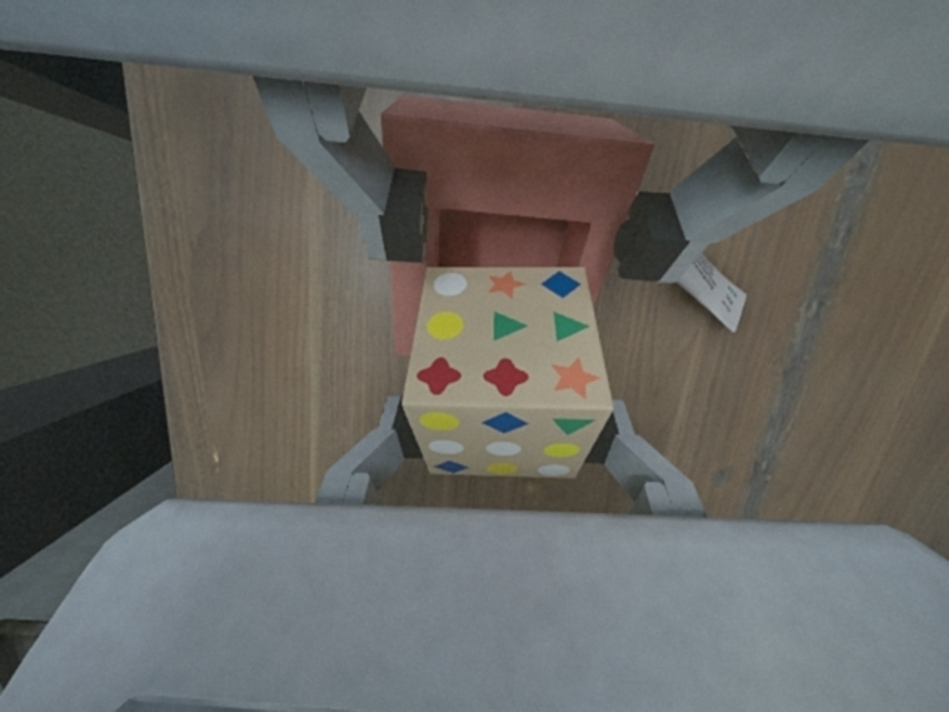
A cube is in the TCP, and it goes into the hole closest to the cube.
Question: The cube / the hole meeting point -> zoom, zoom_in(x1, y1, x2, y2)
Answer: zoom_in(290, 70, 710, 490)
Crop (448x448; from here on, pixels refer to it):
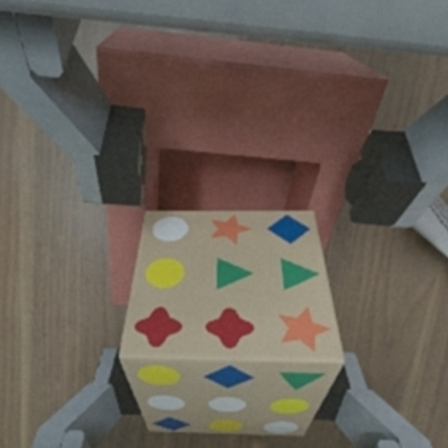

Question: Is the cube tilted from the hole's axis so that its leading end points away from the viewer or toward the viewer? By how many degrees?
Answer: 11.7 degrees toward

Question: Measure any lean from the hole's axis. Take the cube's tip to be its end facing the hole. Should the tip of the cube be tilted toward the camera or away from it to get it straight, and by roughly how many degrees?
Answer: Away from the camera, 11.7°

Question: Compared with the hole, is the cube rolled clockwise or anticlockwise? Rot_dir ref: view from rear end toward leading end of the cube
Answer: anticlockwise

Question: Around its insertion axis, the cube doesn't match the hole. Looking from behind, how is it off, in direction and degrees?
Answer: Counter-clockwise by 7.5°

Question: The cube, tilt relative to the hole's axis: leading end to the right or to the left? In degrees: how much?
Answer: 4.6 degrees right

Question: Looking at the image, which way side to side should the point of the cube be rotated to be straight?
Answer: Left

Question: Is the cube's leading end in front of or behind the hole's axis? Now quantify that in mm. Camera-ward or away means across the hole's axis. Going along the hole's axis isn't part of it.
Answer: 10.3 mm behind

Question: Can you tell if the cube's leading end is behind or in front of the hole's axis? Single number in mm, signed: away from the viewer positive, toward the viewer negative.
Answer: 10.3

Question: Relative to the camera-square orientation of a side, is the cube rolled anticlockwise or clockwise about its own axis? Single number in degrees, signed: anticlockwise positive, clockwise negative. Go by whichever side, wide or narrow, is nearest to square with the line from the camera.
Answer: -1.4
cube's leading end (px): x=226, y=266
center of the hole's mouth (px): x=226, y=229
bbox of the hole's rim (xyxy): [151, 147, 321, 291]
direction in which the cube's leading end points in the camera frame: [0.05, -0.80, 0.59]
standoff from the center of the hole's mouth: 10.2 mm
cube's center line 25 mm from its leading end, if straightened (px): x=231, y=309
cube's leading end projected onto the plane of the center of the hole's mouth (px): x=225, y=251
